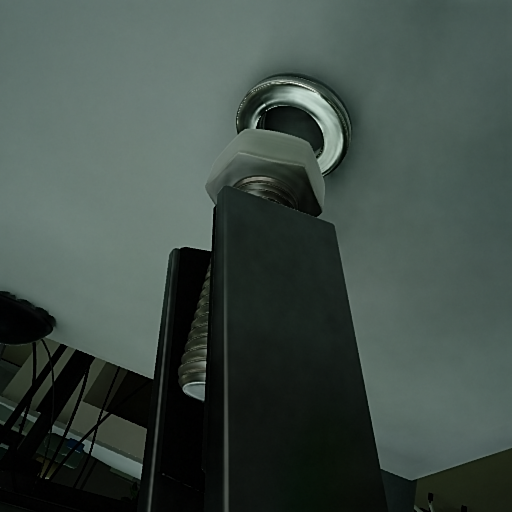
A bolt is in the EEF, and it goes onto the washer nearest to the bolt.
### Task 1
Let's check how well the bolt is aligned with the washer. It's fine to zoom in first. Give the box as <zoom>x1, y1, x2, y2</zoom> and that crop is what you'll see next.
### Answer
<zoom>190, 60, 410, 280</zoom>
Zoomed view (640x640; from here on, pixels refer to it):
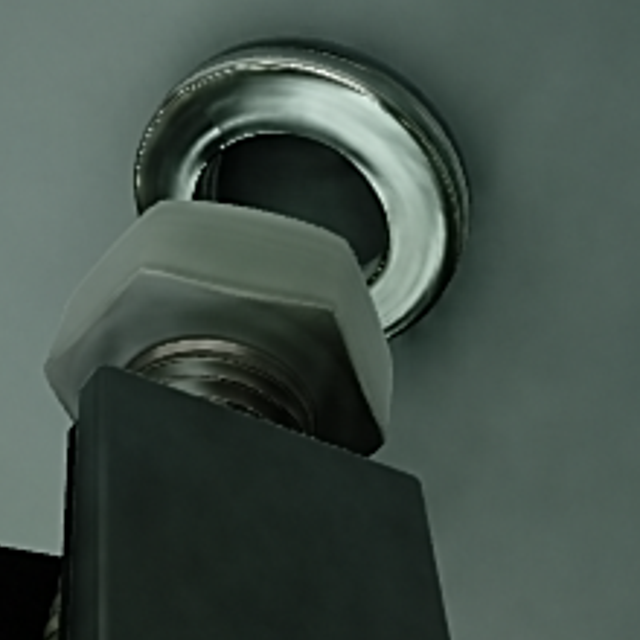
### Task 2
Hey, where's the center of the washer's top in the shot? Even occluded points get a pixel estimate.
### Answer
(288, 225)
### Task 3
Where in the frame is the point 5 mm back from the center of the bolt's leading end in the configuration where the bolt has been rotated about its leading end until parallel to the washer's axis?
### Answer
(215, 360)
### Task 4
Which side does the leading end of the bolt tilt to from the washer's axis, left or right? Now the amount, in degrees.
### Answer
Left, 10°
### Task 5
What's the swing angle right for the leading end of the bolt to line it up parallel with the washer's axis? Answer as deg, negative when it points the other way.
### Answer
10
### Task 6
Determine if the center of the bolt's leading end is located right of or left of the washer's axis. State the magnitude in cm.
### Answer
Left, 0.05 cm
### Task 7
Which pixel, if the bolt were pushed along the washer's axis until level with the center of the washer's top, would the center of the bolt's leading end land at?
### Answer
(277, 236)
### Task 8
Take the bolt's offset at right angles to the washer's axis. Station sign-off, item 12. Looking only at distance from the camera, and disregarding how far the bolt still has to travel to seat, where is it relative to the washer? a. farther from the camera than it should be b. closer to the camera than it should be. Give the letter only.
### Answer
a
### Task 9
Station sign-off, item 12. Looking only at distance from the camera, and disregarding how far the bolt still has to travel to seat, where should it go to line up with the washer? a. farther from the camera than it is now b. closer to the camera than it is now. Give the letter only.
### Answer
b
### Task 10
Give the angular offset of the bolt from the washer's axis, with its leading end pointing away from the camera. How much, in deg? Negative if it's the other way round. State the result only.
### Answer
3
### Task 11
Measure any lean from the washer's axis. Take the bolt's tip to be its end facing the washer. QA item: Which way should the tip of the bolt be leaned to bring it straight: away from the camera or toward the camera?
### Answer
The tip should be leaned 3° toward the camera.
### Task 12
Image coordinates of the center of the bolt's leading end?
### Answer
(231, 327)
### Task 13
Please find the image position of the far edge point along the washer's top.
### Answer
(233, 335)
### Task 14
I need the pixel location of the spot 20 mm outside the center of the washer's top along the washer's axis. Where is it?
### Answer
(228, 346)
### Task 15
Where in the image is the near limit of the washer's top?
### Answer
(359, 84)
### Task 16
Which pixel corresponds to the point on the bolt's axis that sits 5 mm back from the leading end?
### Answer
(224, 361)
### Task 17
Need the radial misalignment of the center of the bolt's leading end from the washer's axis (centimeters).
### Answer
0.21 cm
